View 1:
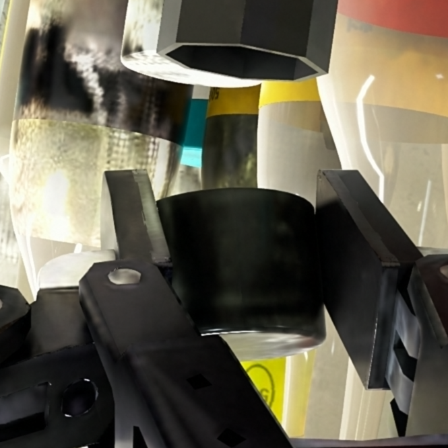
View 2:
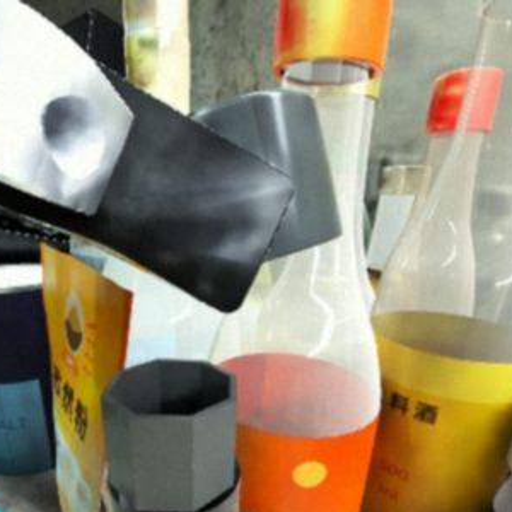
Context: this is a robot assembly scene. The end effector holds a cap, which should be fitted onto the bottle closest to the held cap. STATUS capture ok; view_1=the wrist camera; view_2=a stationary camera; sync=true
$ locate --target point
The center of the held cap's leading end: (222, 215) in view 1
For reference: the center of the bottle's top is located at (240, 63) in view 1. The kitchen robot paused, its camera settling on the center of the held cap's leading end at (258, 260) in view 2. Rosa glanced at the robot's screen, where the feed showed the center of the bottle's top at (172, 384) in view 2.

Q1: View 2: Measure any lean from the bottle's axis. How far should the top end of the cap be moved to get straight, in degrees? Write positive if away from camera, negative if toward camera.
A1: -8°
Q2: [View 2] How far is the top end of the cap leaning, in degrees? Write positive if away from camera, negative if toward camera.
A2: +8°
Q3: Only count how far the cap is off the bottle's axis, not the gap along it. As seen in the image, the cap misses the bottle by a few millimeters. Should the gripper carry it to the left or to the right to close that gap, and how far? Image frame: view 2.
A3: To the left, 17.0 mm
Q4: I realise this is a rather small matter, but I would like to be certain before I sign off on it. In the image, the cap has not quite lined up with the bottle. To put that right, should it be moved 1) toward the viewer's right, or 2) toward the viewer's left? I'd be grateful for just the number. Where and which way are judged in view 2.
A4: 2
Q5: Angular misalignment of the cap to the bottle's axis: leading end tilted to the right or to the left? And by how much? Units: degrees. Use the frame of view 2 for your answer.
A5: 17° right
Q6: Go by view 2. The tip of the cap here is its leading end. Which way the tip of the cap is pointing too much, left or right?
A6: It points too much to the right.
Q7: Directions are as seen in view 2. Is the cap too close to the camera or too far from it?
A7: Too far
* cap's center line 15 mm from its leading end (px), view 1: (228, 296)
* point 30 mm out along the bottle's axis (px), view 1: (214, 240)
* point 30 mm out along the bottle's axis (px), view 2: (168, 234)
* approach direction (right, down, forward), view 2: [-0.02, 0.94, 0.35]
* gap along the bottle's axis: 24.9 mm
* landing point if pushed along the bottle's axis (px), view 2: (251, 372)
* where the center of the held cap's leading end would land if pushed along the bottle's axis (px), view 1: (241, 83)
